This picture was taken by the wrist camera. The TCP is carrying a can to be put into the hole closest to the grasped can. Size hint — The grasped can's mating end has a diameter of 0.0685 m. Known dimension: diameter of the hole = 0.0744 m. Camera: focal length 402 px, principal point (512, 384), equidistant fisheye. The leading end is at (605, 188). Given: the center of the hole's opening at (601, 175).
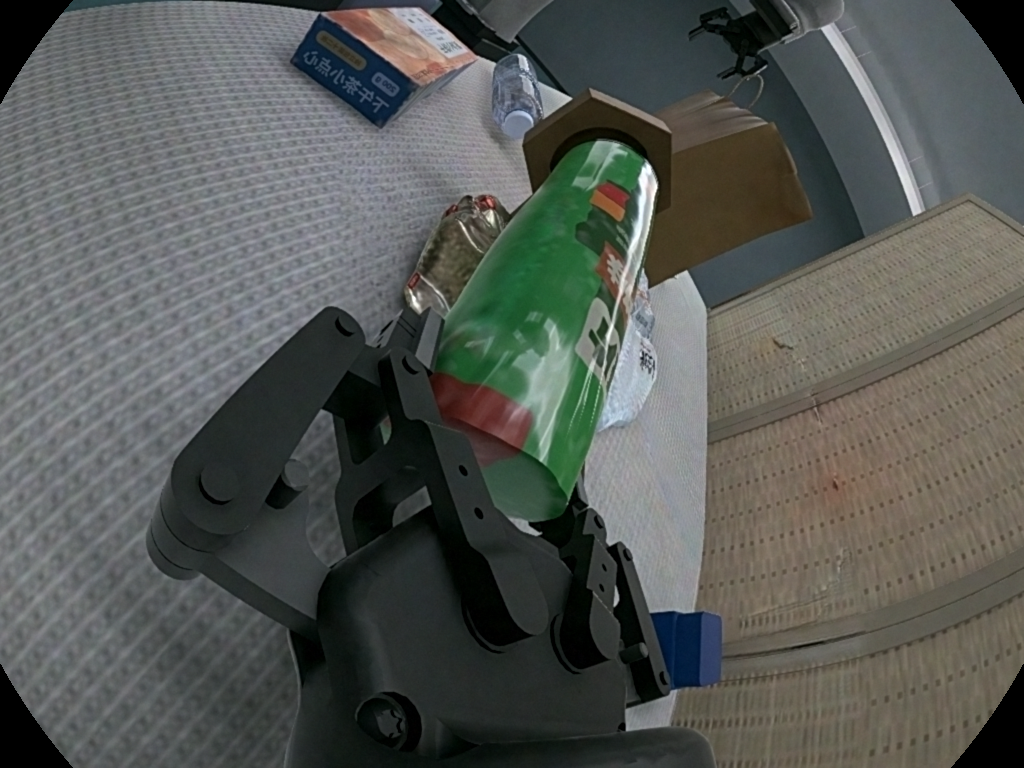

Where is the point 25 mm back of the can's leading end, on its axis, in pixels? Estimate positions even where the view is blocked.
(598, 204)
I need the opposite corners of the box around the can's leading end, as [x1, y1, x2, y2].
[555, 138, 658, 232]
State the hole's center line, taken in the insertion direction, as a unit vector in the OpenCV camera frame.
[0.09, -0.81, 0.58]
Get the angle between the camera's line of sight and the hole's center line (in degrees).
25 degrees
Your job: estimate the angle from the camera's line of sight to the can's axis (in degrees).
27 degrees
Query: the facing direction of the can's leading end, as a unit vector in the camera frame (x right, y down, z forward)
[0.37, -0.76, 0.53]
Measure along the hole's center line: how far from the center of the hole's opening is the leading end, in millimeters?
28 mm
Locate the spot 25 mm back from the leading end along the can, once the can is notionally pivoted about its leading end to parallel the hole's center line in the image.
(609, 206)
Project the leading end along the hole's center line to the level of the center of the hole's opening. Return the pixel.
(602, 171)
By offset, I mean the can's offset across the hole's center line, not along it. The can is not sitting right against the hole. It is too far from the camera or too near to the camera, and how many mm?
Too near to the camera, by 3 mm.
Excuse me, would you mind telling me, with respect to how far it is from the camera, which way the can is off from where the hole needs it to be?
Too near the camera
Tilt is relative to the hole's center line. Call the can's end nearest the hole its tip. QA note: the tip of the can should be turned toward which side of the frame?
Left
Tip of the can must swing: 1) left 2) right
1
